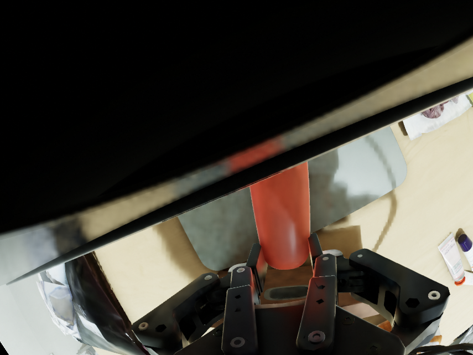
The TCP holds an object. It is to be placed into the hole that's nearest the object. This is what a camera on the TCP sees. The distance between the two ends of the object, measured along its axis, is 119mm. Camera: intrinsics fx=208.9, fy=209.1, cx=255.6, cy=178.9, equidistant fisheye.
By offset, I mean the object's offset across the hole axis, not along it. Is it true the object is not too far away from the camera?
Yes
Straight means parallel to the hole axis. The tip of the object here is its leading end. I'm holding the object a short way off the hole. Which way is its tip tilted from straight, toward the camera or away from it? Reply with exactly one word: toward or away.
away
